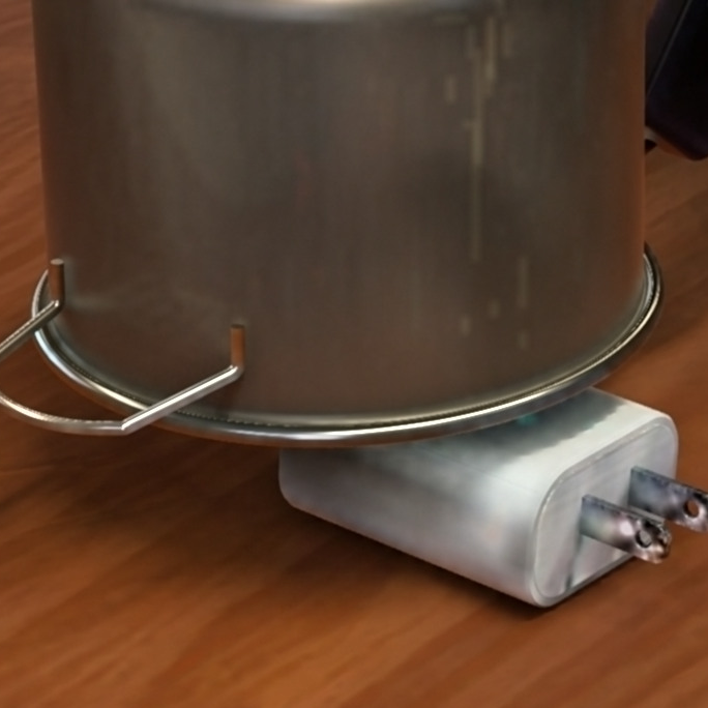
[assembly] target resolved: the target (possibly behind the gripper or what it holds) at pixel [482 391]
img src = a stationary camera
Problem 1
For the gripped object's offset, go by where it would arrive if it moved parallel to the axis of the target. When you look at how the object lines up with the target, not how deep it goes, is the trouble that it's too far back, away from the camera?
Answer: Yes
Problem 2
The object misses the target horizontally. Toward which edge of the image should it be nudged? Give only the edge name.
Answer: right
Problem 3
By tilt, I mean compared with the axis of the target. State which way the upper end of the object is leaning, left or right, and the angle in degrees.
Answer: Left, 5 degrees
